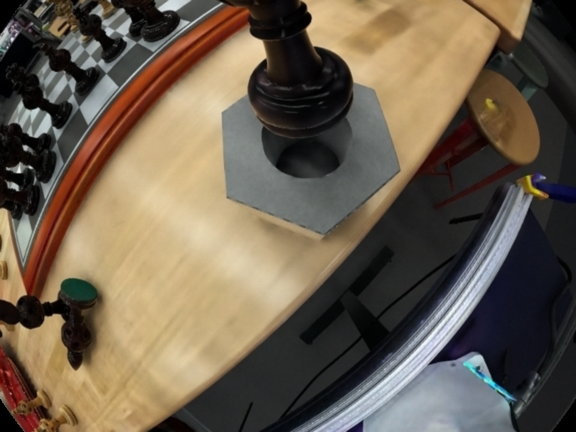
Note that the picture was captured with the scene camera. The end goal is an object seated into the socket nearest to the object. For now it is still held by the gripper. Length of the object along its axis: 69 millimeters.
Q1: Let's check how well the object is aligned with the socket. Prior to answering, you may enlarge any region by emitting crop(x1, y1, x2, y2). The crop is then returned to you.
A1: crop(200, 0, 470, 270)
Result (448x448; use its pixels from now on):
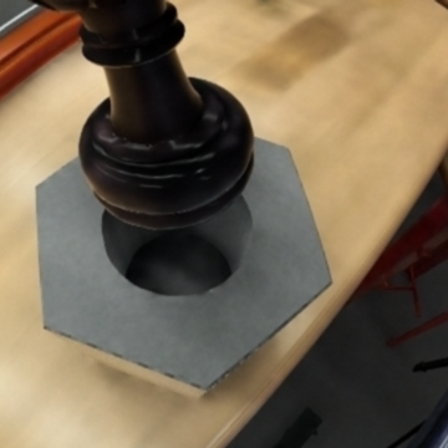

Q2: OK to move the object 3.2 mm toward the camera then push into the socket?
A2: No. Tilt the object's rear end 7° right and 3° toward the camera, pivoting on its leading end. Then make that move, and push it straight in.
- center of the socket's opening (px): (176, 223)
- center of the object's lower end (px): (170, 163)
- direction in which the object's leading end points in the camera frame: [0.22, 0.19, 0.96]
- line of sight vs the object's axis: 41°
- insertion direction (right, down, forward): [0.09, 0.14, 0.99]
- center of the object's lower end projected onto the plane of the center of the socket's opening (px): (173, 210)
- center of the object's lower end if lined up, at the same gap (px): (174, 178)
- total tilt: 8°
